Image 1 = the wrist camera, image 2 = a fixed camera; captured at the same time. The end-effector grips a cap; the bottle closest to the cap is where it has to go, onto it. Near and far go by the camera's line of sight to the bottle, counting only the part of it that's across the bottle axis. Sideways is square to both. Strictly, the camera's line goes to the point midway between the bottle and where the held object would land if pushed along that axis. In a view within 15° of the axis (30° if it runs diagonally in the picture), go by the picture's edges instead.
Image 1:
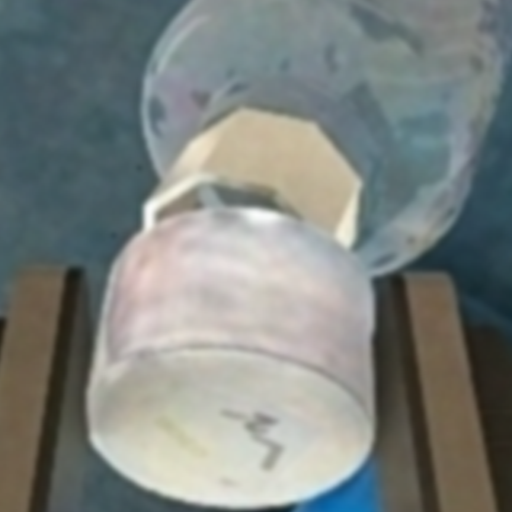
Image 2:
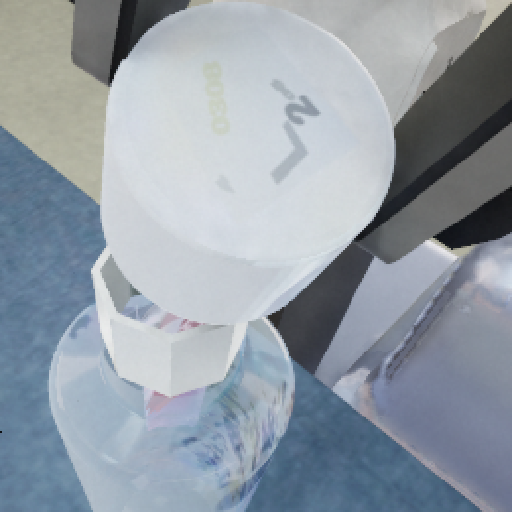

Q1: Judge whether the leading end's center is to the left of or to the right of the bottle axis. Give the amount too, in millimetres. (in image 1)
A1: right, 3.4 mm
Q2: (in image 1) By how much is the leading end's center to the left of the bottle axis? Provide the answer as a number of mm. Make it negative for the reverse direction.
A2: -3.4
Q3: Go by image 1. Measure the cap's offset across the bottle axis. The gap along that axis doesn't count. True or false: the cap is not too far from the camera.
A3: True
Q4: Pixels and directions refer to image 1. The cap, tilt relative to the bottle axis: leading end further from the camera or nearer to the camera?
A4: nearer
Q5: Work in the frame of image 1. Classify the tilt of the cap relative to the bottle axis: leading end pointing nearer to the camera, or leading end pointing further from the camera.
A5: nearer
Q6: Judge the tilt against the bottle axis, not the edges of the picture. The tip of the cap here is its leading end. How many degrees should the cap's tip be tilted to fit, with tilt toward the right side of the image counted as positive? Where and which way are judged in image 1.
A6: 18°
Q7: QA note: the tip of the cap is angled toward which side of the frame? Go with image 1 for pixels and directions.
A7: Left
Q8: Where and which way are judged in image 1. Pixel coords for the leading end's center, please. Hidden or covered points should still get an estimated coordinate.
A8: (242, 292)
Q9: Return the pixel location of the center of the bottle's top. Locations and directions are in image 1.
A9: (231, 259)
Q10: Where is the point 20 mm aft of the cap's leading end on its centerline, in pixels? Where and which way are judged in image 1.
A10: (228, 428)
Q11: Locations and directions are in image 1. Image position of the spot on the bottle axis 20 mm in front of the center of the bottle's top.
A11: (177, 351)
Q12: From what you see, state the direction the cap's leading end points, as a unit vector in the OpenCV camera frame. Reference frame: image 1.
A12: [0.05, -0.73, 0.68]
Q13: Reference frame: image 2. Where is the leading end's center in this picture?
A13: (212, 222)
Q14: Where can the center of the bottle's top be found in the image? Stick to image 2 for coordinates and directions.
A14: (173, 271)
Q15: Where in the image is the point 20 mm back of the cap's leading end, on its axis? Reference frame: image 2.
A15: (255, 128)
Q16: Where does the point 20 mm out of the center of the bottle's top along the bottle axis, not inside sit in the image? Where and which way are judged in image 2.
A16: (177, 166)
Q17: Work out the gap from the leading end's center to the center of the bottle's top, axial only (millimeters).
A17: 9.8 mm
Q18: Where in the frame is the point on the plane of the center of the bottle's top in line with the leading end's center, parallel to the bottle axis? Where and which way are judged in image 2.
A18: (207, 268)
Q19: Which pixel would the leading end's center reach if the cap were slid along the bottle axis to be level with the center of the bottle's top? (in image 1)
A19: (266, 249)
